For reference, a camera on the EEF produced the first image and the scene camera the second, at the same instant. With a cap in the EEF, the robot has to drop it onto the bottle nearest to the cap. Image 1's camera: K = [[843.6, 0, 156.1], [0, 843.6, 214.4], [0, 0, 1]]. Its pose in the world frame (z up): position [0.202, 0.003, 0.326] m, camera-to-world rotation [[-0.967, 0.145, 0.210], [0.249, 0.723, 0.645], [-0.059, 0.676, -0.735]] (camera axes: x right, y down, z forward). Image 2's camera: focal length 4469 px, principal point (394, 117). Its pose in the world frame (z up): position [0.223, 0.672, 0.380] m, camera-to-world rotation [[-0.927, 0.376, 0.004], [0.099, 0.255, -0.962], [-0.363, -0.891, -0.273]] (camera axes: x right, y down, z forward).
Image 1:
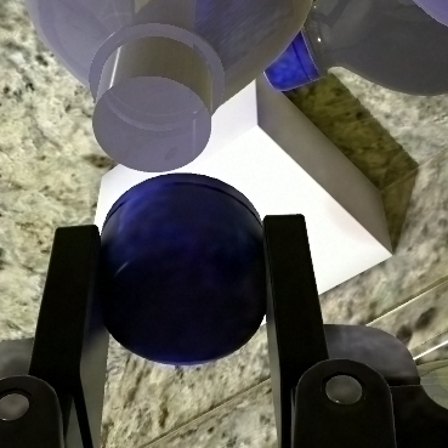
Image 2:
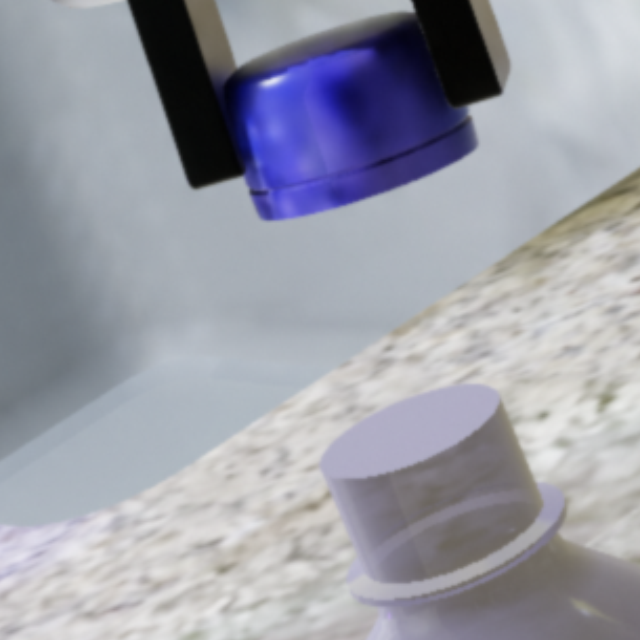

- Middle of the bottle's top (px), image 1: (151, 126)
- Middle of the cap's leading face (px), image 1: (182, 242)
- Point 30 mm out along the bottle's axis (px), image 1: (141, 220)
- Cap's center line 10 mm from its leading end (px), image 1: (182, 275)
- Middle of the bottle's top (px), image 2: (409, 430)
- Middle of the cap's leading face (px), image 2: (369, 179)
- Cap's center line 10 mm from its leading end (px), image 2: (344, 108)
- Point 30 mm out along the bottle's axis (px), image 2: (327, 232)
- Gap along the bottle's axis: 35 mm
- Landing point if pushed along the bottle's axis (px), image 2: (465, 413)
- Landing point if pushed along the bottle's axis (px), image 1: (188, 128)
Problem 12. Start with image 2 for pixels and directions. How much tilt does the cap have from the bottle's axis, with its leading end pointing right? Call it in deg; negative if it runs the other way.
-4
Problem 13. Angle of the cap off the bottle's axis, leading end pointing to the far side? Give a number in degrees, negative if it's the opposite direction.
-8
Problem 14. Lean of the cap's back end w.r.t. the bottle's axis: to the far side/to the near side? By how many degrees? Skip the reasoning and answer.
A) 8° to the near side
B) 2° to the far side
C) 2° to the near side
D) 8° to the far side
D
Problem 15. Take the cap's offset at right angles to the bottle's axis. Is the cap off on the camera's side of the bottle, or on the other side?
the camera's side
